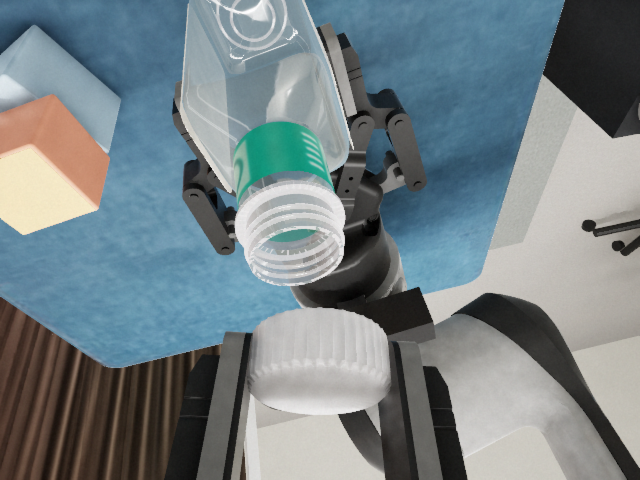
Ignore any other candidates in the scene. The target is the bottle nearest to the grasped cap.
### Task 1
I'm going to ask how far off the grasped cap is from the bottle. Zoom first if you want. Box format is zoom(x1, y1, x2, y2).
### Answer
zoom(170, 200, 420, 450)
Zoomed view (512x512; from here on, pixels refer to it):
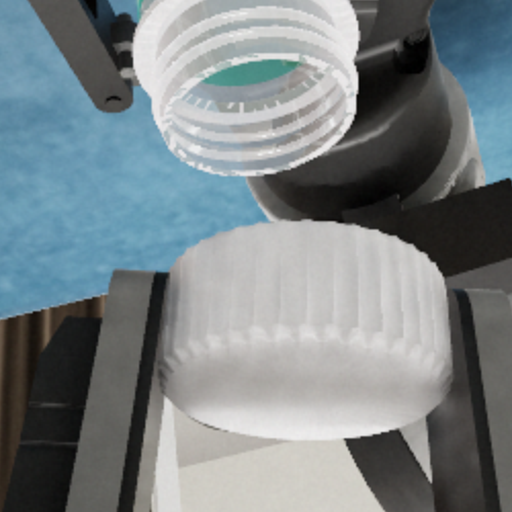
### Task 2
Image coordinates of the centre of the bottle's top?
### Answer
[260, 120]
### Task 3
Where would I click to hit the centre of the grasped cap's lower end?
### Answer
[305, 290]
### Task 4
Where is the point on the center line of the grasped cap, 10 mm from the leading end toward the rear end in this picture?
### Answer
[303, 364]
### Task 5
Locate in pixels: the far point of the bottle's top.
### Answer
[271, 173]
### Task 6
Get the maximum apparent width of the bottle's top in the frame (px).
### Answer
196 px
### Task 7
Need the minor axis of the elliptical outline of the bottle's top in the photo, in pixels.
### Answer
119 px
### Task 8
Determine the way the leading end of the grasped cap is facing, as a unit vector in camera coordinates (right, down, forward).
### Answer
[0.01, -0.76, 0.65]
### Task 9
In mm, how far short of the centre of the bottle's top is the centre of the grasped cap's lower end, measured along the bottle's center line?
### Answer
29.0 mm
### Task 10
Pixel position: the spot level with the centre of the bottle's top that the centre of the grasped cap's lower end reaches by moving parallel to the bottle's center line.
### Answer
[270, 119]
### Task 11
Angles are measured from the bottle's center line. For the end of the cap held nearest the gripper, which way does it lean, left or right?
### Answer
left
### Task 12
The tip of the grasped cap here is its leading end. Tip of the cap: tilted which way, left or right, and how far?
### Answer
12° to the right
